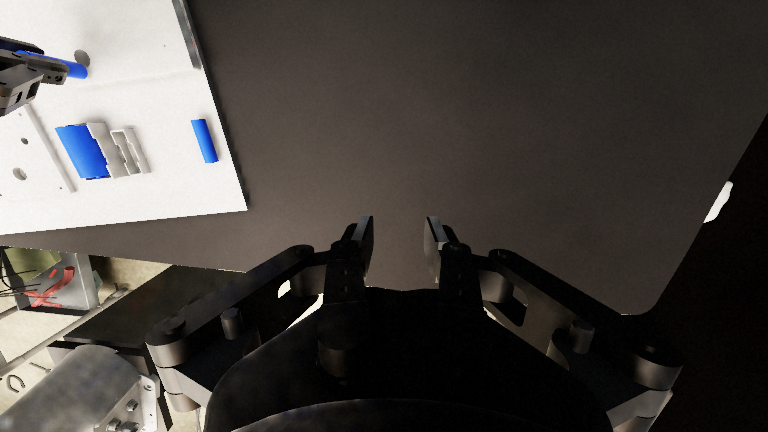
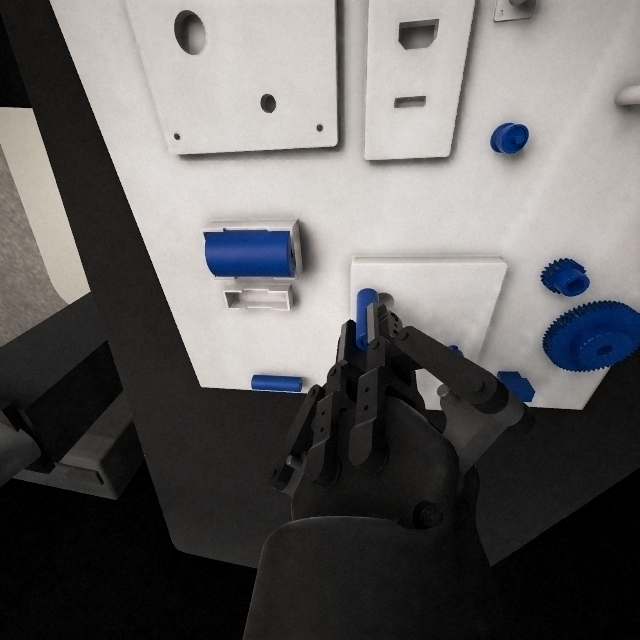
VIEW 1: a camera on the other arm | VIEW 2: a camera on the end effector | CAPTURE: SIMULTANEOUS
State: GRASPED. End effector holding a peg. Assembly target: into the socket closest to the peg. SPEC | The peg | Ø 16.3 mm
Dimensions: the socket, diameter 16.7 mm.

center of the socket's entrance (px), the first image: (82, 58)
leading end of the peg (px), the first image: (79, 71)
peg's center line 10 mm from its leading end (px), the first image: (69, 69)
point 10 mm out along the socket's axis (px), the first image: (71, 56)
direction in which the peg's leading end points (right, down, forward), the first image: [-0.07, -0.32, 0.95]
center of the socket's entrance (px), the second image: (383, 302)
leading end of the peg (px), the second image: (367, 296)
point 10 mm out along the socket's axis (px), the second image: (383, 309)
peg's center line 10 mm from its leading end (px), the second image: (367, 304)
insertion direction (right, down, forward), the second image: [0.12, -0.56, 0.82]
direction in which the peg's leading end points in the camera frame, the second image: [0.10, -0.65, 0.75]
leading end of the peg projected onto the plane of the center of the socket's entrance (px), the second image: (367, 295)
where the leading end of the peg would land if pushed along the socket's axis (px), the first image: (82, 71)

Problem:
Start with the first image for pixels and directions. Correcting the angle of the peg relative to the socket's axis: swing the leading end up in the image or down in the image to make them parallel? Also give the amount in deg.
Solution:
3° up

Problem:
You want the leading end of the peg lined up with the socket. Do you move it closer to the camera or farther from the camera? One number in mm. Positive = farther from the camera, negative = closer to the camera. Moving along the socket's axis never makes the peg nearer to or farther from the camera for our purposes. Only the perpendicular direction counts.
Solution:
-2.8

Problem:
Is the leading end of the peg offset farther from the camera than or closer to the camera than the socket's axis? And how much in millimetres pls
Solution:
2.8 mm farther

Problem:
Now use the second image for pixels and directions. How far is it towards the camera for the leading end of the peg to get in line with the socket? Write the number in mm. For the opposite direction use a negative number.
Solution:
-7.5

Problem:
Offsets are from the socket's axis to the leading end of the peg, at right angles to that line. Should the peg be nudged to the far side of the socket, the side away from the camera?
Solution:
Yes
